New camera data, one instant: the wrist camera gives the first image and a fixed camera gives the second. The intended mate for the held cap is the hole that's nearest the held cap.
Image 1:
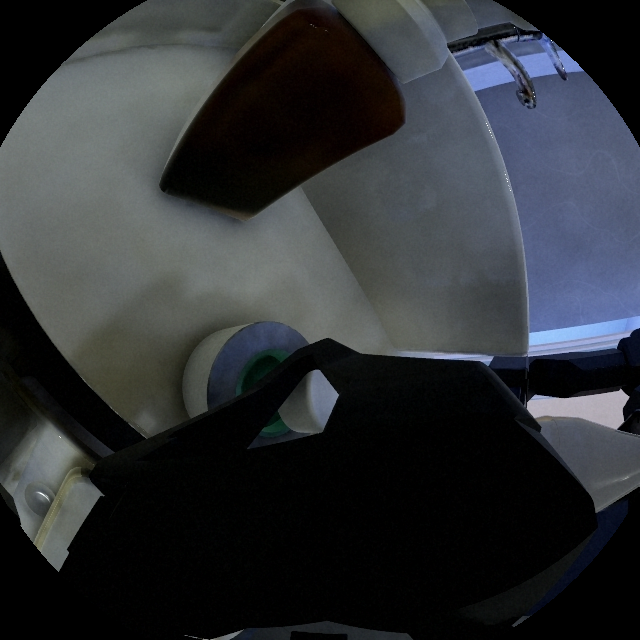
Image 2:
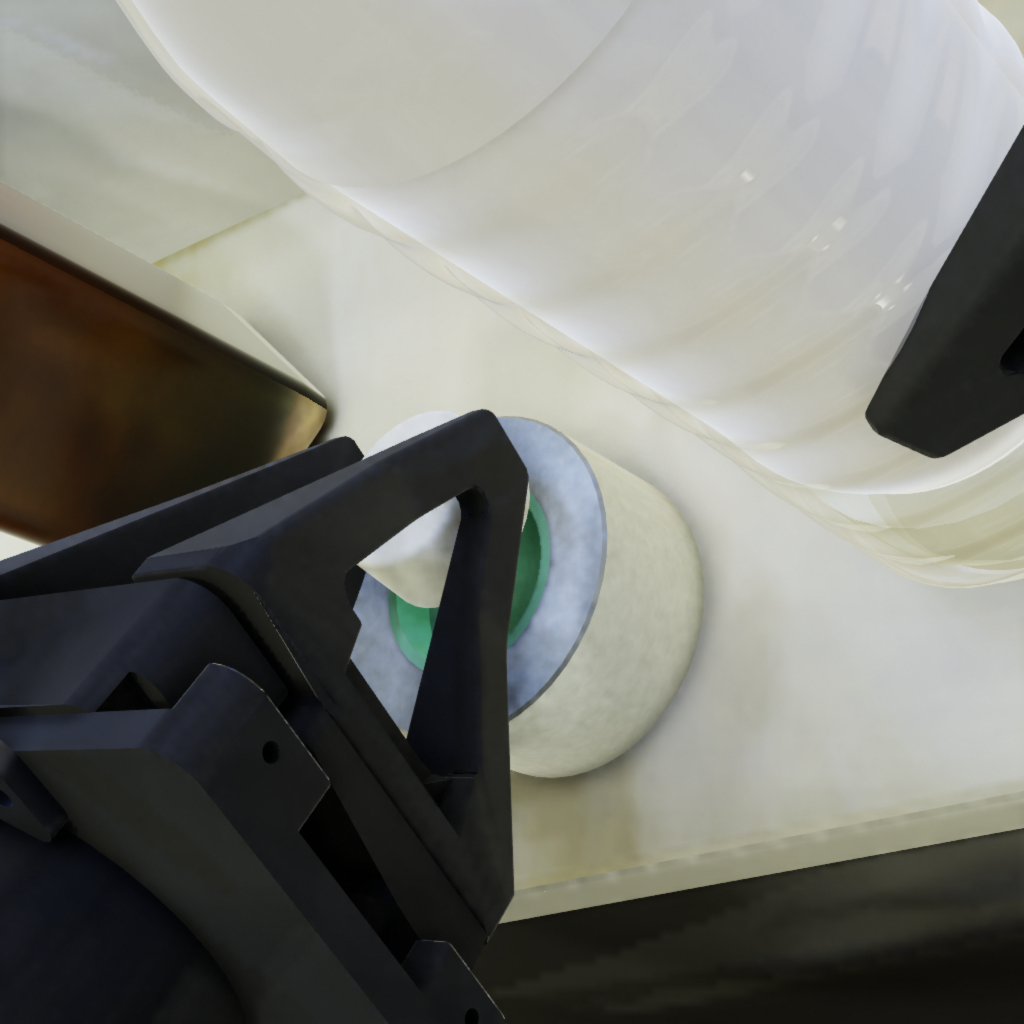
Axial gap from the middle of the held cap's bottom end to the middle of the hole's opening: 8.3 mm
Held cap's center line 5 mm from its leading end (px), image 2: [440, 514]
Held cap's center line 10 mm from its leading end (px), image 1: [321, 393]
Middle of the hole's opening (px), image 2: [466, 573]
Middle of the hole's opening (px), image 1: [275, 393]
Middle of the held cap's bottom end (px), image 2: [458, 528]
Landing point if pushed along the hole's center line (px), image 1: [287, 393]
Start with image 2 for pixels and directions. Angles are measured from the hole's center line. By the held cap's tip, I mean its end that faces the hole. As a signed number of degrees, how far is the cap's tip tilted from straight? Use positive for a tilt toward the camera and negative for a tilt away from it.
+6°
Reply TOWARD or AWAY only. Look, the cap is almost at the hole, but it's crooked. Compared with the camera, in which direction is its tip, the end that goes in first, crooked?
TOWARD
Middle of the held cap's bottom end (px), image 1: [301, 394]
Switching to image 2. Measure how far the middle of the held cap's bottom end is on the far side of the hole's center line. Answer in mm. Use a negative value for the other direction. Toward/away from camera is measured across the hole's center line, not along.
-1.9
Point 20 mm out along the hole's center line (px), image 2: [389, 538]
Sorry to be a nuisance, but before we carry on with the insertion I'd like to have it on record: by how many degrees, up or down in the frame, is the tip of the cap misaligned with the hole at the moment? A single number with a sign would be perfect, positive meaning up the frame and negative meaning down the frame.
-10°
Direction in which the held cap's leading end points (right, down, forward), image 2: [0.60, 0.49, 0.63]
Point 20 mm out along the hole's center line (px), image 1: [310, 398]
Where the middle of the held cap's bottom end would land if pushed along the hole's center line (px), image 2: [489, 543]
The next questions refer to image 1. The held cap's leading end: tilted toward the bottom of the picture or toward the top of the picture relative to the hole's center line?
Down
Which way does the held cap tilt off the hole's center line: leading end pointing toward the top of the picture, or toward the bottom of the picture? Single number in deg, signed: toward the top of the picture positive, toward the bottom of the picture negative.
-9
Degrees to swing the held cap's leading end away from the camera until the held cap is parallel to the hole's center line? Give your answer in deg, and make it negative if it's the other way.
6
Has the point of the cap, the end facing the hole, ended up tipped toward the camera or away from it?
Toward the camera
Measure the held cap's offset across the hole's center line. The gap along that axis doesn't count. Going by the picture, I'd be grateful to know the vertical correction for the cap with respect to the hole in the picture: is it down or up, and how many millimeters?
Down, 0.9 mm
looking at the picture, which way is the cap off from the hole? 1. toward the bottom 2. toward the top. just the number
2
